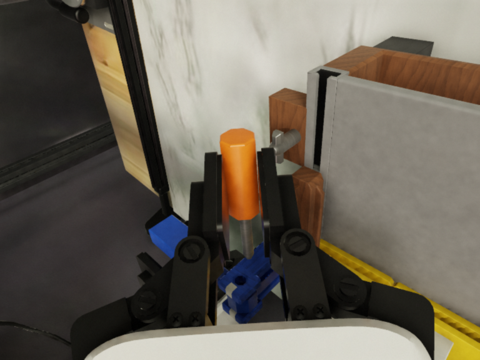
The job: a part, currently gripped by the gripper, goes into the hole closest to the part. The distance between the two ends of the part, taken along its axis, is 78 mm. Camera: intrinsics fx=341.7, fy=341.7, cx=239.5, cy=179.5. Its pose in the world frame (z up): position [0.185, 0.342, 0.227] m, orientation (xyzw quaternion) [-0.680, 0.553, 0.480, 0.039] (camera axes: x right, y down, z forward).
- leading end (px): (248, 257)
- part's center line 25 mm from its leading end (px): (245, 225)
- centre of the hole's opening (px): (240, 279)
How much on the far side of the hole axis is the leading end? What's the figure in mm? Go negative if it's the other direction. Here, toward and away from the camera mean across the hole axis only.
1
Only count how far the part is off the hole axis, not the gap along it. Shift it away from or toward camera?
Toward
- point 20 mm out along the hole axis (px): (237, 256)
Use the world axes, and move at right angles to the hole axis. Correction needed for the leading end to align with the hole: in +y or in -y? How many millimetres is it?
3 mm +y
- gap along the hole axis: 16 mm
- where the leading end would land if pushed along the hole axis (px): (250, 276)
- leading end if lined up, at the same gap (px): (238, 261)
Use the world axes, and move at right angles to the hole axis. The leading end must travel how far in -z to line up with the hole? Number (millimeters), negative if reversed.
-6
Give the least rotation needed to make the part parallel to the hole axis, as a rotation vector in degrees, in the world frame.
[0, 0, -1]
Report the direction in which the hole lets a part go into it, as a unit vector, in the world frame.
[-1.00, 0.00, 0.00]
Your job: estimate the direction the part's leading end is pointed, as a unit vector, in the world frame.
[-1.00, -0.02, 0.01]
